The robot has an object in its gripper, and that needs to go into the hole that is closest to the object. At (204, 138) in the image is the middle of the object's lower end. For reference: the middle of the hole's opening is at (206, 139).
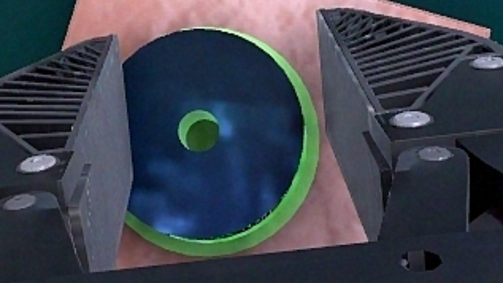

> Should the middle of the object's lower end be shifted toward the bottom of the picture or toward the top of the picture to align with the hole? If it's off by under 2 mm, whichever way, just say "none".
none
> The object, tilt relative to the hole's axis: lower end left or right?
Right
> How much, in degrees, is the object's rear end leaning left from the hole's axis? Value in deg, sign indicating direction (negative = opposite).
7
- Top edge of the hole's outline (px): (206, 39)
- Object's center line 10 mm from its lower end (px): (200, 133)
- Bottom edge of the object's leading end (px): (204, 238)
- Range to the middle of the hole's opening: 19.2 cm
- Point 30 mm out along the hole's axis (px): (214, 130)
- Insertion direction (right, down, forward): [-0.05, 0.18, 0.98]
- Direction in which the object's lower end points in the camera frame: [0.08, 0.23, 0.97]
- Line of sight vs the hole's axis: 4°
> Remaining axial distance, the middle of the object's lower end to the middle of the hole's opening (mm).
Can't tell exactly when looking along the axis: roughly 0 to 10 mm. A look from the side would help.
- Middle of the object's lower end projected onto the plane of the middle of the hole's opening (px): (203, 139)
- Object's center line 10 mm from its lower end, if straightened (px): (207, 135)
